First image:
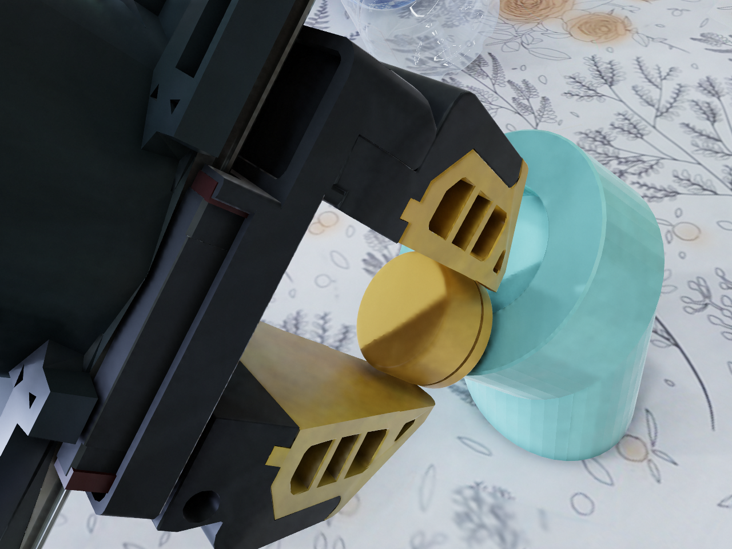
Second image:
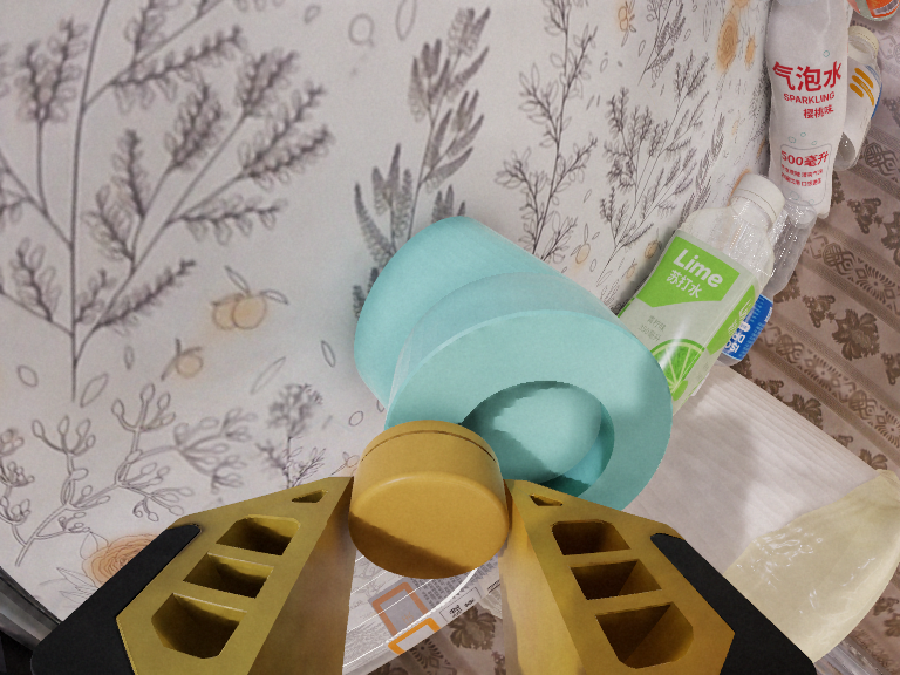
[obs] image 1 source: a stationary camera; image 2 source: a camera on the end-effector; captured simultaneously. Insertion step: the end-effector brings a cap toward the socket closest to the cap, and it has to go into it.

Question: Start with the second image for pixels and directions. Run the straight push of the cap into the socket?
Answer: Not yet. Move the cap 23 mm right. Then push it straight in.
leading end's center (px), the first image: (443, 329)
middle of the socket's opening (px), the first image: (486, 247)
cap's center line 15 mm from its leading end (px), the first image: (401, 310)
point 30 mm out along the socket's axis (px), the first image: (402, 201)
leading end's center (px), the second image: (428, 477)
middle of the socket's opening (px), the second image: (534, 454)
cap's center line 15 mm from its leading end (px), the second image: (428, 530)
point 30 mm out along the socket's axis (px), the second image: (564, 563)
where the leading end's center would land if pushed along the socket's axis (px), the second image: (428, 468)
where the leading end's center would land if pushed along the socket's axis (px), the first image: (452, 332)
